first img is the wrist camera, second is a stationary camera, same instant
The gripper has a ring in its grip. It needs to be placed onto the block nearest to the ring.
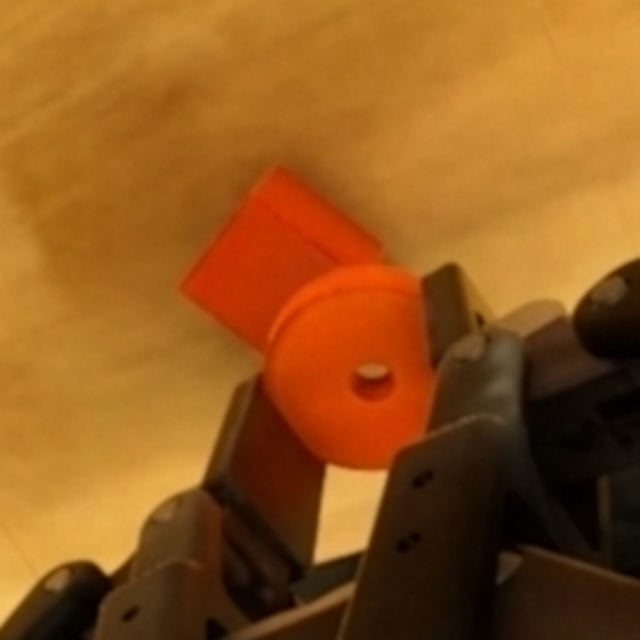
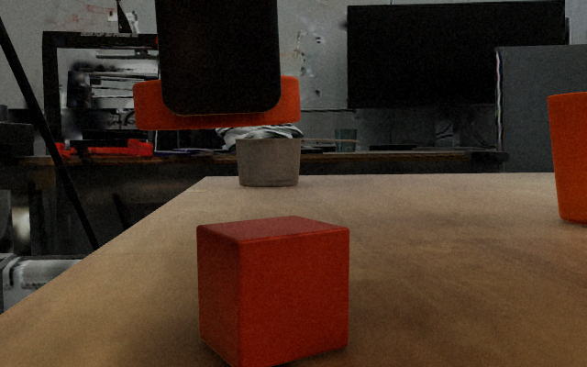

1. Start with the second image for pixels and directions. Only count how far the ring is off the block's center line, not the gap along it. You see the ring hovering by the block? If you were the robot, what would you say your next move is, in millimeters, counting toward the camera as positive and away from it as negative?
-19.0 mm
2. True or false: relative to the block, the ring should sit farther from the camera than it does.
True
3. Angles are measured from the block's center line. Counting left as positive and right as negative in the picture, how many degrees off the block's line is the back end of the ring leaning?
3°
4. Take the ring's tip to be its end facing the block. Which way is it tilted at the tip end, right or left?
right
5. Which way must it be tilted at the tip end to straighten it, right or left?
left
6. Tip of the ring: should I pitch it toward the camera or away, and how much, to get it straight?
Toward, 3°
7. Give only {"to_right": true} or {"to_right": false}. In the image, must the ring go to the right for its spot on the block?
{"to_right": true}
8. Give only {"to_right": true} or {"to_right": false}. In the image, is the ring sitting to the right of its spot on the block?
{"to_right": false}
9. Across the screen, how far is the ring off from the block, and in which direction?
12.2 mm to the left
